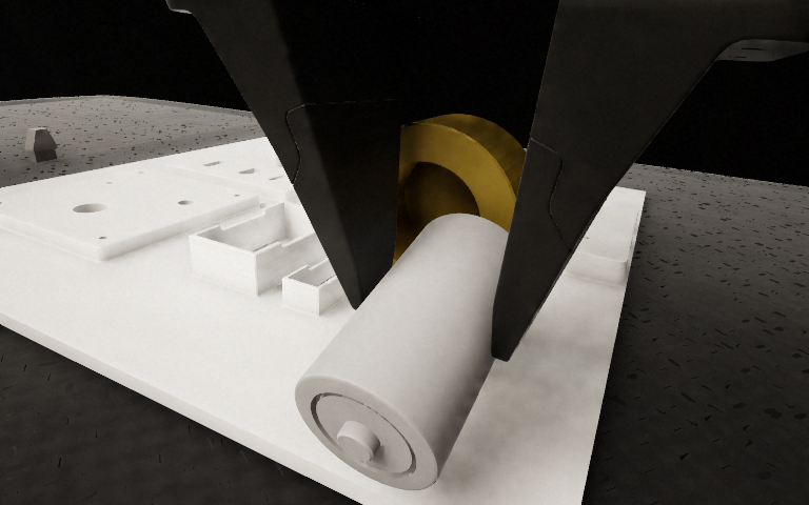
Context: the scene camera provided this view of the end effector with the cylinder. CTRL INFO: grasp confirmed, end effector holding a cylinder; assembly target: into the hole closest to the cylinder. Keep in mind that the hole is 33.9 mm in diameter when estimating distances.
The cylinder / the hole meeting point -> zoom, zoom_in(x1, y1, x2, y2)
zoom_in(180, 35, 650, 505)
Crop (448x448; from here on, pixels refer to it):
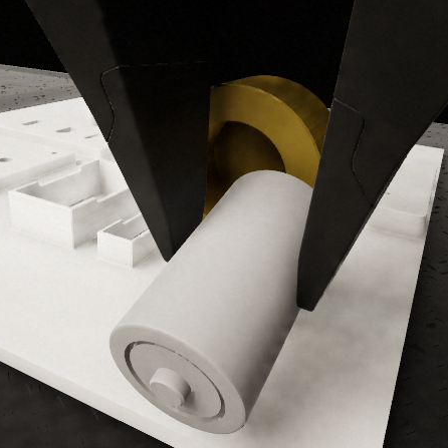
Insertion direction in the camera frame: [0.45, -0.33, 0.83]
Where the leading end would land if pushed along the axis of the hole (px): (284, 212)
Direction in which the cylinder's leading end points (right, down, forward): [0.47, -0.56, 0.68]
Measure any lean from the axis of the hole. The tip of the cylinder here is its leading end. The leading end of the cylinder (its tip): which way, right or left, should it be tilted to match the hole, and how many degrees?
Left, 2°
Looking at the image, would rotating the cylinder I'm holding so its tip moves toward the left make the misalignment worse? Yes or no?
No
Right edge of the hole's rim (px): (287, 185)
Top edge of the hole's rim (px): (234, 120)
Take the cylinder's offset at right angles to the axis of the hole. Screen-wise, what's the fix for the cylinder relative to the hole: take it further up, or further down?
Take it further up on the screen.
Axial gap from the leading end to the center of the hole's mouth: 4 mm
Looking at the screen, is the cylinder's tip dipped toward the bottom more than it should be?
No
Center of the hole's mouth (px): (233, 177)
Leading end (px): (279, 217)
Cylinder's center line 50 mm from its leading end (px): (193, 351)
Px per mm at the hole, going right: 3.0
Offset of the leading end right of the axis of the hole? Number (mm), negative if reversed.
17
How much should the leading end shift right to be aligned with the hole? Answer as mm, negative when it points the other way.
-17
